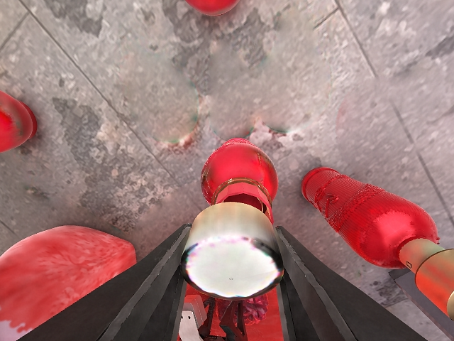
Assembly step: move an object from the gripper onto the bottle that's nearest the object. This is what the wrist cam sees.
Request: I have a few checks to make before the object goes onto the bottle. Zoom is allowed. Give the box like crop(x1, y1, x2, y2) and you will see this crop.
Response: crop(190, 150, 340, 300)
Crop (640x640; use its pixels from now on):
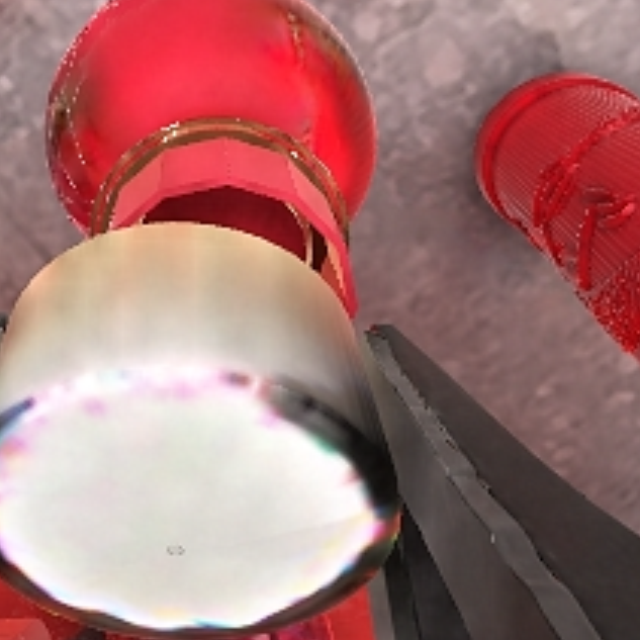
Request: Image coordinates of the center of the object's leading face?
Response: (179, 358)
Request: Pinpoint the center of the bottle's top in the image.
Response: (223, 301)
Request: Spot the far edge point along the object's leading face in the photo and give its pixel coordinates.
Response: (184, 470)
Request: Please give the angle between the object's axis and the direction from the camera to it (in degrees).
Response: 48 degrees
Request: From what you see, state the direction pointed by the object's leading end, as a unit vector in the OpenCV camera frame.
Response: [0.05, -0.46, 0.89]
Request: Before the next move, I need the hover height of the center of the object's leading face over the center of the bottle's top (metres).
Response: 0.015 m
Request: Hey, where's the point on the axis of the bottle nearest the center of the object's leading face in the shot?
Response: (227, 361)
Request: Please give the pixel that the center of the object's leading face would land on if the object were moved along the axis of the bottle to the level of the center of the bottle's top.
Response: (181, 298)
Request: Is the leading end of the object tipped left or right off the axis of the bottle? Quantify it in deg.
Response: right, 1 degree
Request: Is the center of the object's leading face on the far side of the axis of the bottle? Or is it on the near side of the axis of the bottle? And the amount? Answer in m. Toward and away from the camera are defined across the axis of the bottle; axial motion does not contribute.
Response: near side, 0.001 m
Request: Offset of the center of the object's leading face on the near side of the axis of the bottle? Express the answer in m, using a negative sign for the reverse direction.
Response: 0.001
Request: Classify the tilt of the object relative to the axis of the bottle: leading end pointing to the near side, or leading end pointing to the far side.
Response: near side
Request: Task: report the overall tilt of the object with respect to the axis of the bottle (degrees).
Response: 13 degrees
